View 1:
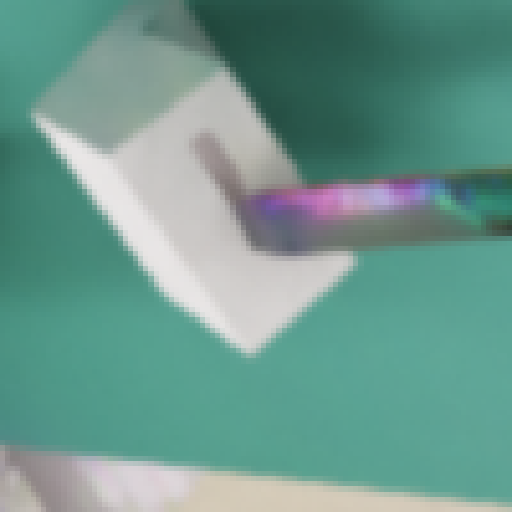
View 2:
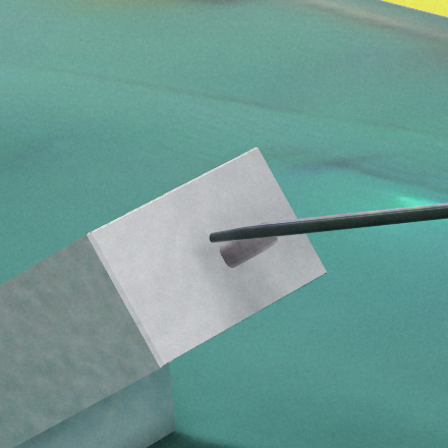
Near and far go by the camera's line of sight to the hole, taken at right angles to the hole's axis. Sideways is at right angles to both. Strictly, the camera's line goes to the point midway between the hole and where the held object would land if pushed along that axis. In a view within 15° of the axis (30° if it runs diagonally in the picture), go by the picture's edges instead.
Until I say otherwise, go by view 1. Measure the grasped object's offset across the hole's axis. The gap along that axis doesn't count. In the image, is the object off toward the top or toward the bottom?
Bottom

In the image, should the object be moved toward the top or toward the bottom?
Top

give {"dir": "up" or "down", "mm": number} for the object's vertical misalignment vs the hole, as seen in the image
{"dir": "down", "mm": 6.9}

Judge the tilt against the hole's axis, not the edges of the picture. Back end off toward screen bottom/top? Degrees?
Toward screen top, 20°

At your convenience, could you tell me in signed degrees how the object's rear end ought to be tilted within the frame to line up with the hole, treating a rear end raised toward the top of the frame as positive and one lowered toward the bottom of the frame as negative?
-20°

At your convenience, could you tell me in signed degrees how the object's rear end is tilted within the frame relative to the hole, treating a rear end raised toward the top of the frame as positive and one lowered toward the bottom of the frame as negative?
+20°

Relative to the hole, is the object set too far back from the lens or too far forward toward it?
Too far back from the lens, 7.8 mm.

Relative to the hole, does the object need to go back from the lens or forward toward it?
Forward toward the lens, 7.8 mm.

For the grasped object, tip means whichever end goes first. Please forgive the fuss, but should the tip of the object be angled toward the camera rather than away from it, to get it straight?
No

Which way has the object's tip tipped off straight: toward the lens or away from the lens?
Toward the lens, by 3°.

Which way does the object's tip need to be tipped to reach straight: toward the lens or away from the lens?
Away from the lens, by 3°.

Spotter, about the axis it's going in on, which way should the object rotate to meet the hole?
Counterclockwise
